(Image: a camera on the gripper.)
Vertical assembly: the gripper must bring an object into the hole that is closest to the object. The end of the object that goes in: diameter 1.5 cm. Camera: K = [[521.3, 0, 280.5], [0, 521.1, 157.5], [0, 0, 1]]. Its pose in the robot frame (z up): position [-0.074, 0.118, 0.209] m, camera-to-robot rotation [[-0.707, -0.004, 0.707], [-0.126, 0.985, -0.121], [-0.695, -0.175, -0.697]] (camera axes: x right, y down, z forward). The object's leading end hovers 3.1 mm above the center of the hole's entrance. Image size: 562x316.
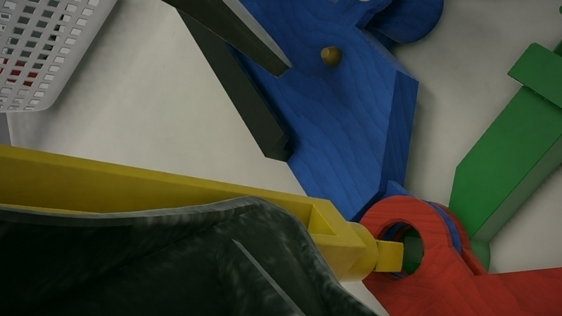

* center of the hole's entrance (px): (396, 249)
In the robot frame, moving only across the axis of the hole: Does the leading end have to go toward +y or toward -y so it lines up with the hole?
-y
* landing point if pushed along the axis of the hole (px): (391, 255)
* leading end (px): (386, 254)
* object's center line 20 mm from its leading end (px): (349, 252)
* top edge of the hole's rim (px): (398, 220)
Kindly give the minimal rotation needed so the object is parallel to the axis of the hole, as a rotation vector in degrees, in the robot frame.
[1, 0, 0]
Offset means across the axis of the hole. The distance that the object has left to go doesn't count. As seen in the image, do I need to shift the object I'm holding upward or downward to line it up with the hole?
upward
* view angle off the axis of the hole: 32 deg
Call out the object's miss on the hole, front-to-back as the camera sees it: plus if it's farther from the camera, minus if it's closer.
+2 mm
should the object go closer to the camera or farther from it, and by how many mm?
closer to the camera, 2 mm
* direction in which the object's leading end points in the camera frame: [0.70, 0.16, 0.70]
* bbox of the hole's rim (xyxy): [372, 220, 423, 279]
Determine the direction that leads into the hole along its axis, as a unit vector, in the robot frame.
[0.00, 0.00, -1.00]
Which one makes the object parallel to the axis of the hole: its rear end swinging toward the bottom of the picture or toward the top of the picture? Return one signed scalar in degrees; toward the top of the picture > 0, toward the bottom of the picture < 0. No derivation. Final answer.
1
